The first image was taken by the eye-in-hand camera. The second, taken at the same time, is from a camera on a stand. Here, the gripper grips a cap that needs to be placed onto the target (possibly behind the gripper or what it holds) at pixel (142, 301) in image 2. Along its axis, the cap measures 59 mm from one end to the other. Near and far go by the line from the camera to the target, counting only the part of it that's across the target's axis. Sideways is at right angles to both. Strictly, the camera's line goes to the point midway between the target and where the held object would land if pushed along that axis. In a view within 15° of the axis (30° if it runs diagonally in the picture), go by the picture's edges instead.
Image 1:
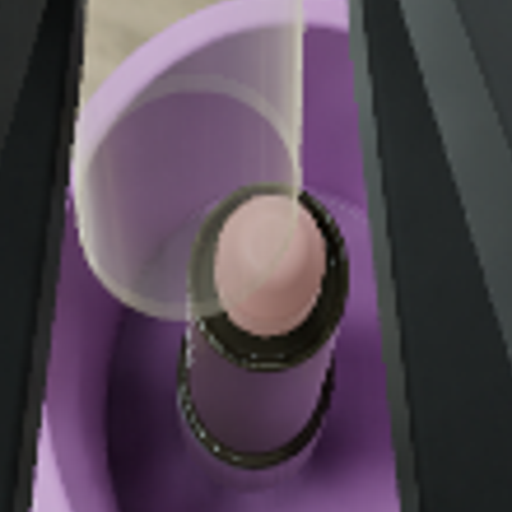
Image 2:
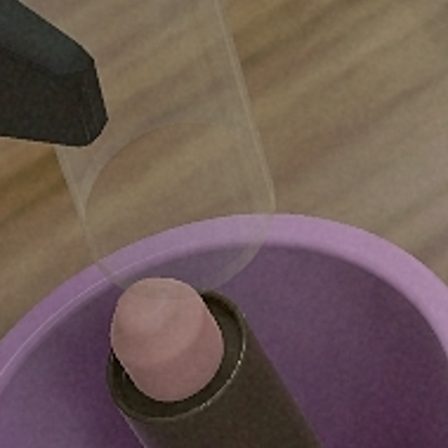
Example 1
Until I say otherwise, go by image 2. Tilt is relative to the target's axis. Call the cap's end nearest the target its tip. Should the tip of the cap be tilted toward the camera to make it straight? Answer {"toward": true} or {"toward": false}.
{"toward": true}
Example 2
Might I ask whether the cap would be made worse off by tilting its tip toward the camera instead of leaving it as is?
No
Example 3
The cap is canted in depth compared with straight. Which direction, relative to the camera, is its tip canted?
Away from the camera
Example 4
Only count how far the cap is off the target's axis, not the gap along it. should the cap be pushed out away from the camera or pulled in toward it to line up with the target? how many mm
pulled in toward the camera, 2.0 mm
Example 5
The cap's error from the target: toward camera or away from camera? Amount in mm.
Away from camera, 2.0 mm.
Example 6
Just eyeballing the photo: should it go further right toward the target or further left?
It should go further left.
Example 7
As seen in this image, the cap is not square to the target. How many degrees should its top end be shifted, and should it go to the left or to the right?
7.1 degrees, to the left
